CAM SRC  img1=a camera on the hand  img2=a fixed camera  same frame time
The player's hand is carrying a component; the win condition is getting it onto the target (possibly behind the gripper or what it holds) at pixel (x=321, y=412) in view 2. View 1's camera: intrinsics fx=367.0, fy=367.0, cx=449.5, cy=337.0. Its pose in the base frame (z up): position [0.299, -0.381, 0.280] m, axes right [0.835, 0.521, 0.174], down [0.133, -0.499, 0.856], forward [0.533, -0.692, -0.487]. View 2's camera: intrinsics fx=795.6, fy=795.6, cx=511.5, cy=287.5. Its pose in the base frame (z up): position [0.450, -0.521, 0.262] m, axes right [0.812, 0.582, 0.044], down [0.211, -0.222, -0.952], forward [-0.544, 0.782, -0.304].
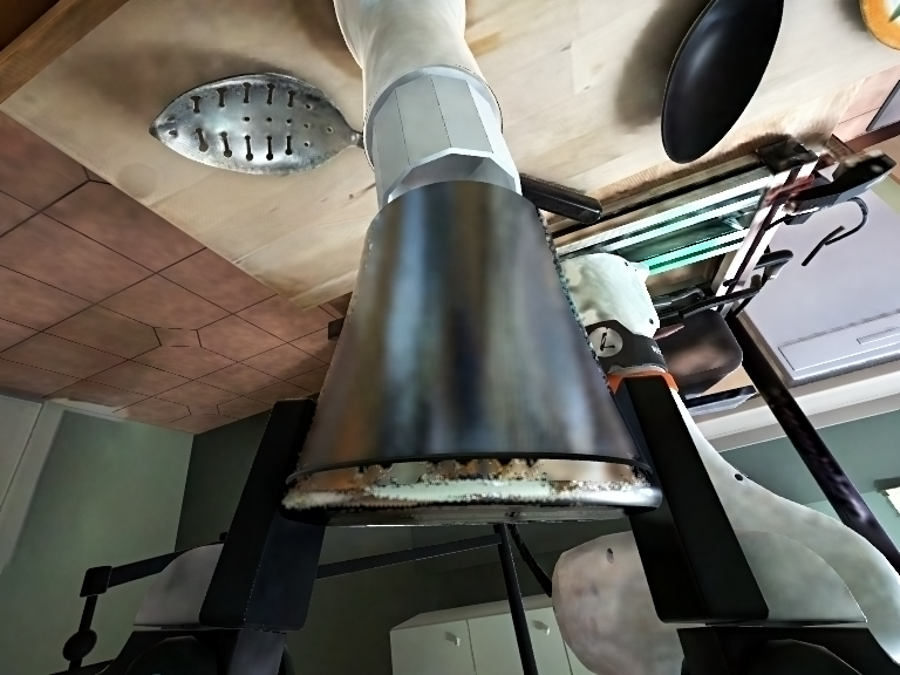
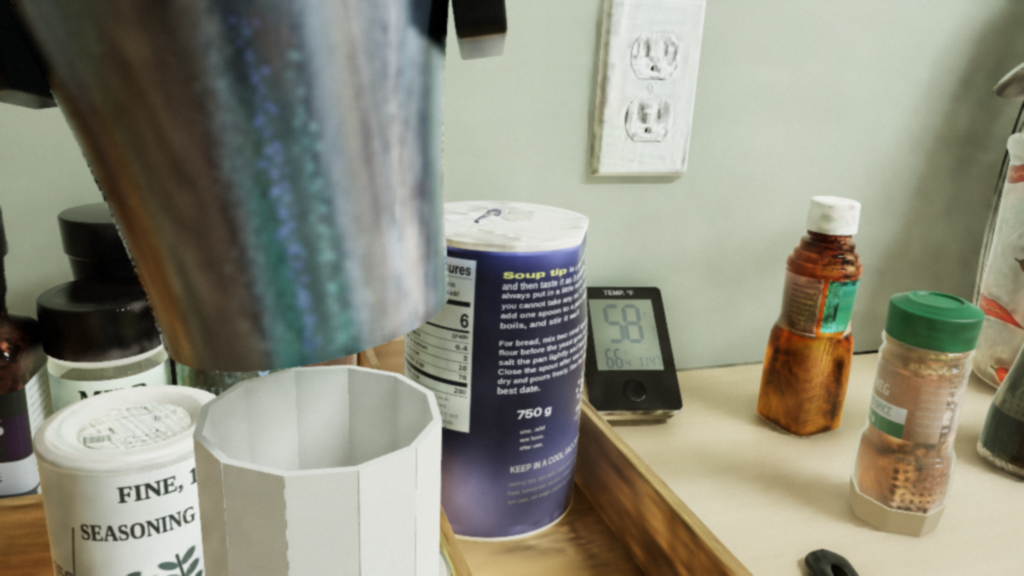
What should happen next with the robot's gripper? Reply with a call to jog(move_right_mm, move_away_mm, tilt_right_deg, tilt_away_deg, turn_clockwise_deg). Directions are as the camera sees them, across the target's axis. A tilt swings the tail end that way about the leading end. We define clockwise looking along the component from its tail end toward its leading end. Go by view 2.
jog(1.1, -3.0, 9, -1, 0)
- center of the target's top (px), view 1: (452, 215)
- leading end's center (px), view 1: (457, 256)
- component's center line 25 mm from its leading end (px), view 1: (461, 342)
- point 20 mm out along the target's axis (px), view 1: (466, 268)
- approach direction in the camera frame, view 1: [-0.17, -0.86, 0.49]
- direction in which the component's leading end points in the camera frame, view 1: [-0.02, -0.89, 0.46]
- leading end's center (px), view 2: (311, 311)
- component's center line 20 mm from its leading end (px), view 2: (287, 197)
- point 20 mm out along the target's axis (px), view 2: (318, 304)
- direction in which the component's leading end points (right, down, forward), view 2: [0.11, 0.94, 0.33]
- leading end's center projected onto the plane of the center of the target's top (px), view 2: (314, 405)
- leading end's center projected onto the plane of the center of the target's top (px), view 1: (446, 209)

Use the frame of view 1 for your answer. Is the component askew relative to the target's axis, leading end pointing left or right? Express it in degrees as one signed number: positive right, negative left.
9

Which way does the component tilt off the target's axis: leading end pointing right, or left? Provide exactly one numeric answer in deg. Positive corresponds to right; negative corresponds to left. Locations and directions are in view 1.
9
